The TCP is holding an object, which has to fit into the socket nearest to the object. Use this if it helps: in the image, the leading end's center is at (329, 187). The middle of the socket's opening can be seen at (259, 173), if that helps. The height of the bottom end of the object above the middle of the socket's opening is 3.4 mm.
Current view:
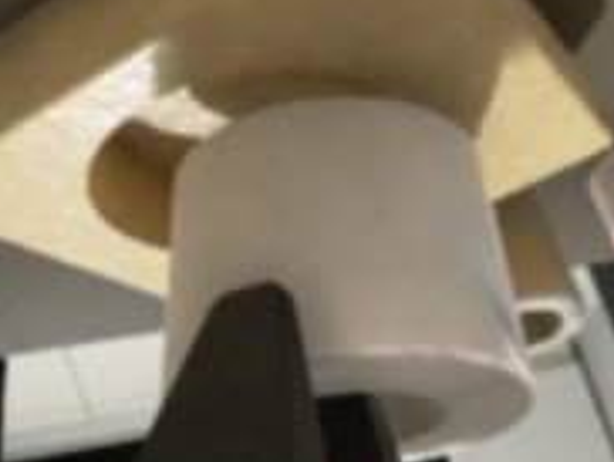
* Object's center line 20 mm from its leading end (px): (338, 288)
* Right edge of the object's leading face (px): (481, 172)
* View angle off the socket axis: 59.2°
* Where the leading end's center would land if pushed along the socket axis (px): (326, 172)
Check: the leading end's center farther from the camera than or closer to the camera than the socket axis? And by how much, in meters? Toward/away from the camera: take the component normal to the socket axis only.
0.004 m farther
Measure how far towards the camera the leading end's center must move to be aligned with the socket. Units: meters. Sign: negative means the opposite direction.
0.004
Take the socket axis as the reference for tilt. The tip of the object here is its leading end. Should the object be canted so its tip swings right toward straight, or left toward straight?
Left
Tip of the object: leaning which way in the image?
Right
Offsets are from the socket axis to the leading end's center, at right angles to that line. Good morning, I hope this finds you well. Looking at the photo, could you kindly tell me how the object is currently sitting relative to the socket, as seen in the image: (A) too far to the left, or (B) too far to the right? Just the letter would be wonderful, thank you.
B
